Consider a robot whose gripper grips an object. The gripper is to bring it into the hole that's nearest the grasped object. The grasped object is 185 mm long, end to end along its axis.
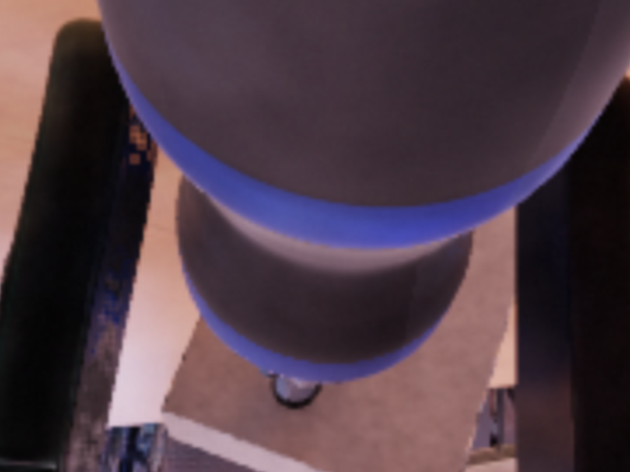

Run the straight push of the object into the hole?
Yes. It's lined up and straight, so guide it straight in.
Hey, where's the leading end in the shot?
[295, 380]
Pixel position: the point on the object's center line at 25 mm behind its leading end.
[301, 346]
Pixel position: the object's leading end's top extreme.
[296, 358]
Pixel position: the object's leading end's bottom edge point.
[295, 401]
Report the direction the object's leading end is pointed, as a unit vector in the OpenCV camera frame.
[-0.09, 0.44, 0.89]
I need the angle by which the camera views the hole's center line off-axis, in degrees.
11
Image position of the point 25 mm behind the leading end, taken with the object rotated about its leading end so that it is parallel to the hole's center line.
[302, 350]
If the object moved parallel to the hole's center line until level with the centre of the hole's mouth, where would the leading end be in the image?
[295, 381]
